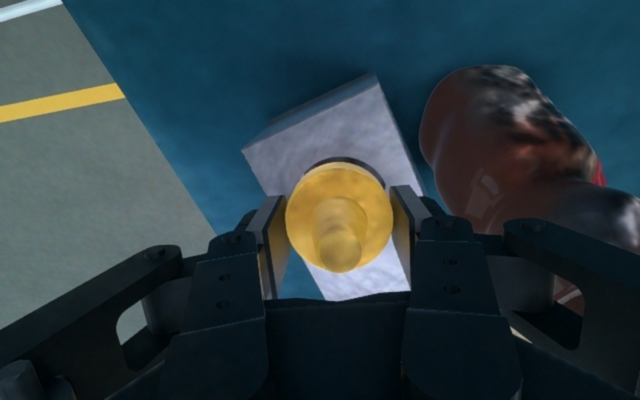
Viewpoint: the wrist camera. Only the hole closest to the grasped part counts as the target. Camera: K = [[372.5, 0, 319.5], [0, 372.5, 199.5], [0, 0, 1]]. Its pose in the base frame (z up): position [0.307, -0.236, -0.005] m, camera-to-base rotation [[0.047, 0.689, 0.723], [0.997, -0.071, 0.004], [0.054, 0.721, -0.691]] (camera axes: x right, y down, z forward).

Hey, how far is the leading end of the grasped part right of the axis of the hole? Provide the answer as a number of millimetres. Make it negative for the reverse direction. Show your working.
Leading end at (338, 209), hole at (341, 202)
Gap along the axis ≈ 7.7 mm
Pushed straight in, it lands at (339, 202)
Its miss has a component of 1.5 px left
Scale that way ≈ 2.39 px/mm
Offset = 1.5 / 2.39 = 0.6 mm
So: -0.6

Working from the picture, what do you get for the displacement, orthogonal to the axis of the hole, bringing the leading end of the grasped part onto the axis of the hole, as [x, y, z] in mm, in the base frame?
[0.1, 0.6, 0.1]

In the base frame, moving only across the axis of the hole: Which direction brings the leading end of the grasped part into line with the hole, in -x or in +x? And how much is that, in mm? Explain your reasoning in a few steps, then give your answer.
Move right ≈ 0.6 mm, along [0.11, 0.97, 0.20]
Move away from the camera ≈ 0.1 mm, along [0.91, -0.18, 0.38]
x: 0.6 × 0.11 + 0.1 × 0.91 = 0.2 mm
So: +x, 0.2 mm

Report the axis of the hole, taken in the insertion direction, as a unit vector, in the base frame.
[0.41, 0.14, -0.90]

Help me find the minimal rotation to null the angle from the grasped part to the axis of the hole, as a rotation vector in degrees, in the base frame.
[3, 8, 3]

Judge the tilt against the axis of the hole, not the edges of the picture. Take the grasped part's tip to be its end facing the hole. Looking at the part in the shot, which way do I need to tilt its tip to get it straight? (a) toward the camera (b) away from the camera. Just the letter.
a

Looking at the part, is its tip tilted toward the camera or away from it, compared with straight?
away

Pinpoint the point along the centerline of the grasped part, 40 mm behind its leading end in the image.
(339, 247)

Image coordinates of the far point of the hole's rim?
(334, 243)

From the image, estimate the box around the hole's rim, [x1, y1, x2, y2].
[294, 156, 389, 244]

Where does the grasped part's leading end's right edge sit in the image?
(386, 216)

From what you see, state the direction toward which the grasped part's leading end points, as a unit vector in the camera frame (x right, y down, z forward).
[0.04, -0.25, 0.97]

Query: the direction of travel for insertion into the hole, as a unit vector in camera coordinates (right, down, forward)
[0.11, -0.38, 0.92]
